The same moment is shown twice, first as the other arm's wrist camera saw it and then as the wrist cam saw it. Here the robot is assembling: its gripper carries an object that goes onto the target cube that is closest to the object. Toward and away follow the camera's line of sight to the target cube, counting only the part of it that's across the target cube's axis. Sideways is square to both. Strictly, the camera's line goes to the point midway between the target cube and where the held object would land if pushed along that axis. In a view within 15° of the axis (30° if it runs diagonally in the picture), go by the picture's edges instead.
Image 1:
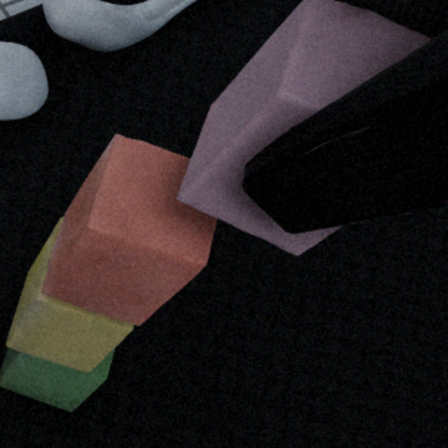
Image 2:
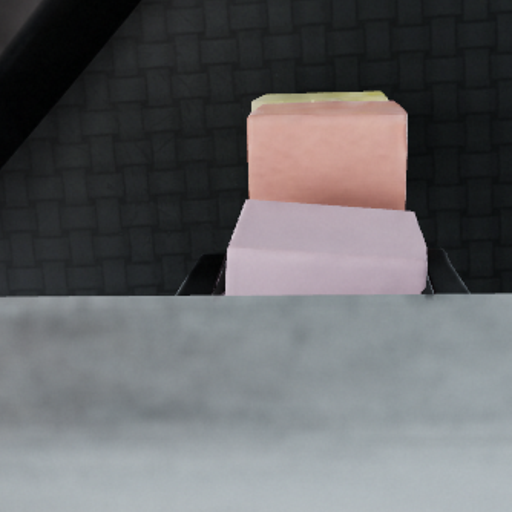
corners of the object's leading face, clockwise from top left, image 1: (209, 105), (326, 159), (297, 258), (174, 200)
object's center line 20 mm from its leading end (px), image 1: (317, 119)
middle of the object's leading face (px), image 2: (323, 284)
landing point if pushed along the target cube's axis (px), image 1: (216, 216)
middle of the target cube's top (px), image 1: (160, 195)
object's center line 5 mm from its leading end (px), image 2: (323, 292)

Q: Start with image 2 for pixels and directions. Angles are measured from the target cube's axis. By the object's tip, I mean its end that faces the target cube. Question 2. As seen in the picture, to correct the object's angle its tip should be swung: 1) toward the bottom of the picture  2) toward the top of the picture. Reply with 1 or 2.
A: 1

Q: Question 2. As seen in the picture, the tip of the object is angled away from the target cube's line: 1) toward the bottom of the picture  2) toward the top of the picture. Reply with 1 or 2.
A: 2
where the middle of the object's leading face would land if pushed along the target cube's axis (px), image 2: (325, 266)
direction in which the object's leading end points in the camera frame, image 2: [0.06, -0.25, 0.97]

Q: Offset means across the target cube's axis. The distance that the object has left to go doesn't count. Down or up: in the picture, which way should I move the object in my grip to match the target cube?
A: up
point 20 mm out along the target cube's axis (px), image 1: (202, 142)
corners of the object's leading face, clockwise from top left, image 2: (244, 198), (415, 210), (399, 367), (236, 354)
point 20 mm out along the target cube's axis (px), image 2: (325, 210)

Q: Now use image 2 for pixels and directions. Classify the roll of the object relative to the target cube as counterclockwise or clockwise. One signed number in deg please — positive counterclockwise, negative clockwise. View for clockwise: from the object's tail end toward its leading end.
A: -6

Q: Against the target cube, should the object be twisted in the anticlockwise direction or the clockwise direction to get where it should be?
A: anticlockwise
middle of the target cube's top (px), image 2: (327, 193)
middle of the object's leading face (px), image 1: (252, 179)
